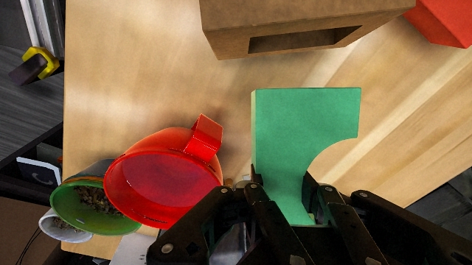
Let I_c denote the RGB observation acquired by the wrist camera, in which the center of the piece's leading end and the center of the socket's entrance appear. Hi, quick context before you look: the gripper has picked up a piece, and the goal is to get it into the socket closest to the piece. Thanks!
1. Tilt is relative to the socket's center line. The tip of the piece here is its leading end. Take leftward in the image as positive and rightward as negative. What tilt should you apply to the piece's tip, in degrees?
5°

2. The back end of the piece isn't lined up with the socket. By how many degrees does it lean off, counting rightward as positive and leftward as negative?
-5°
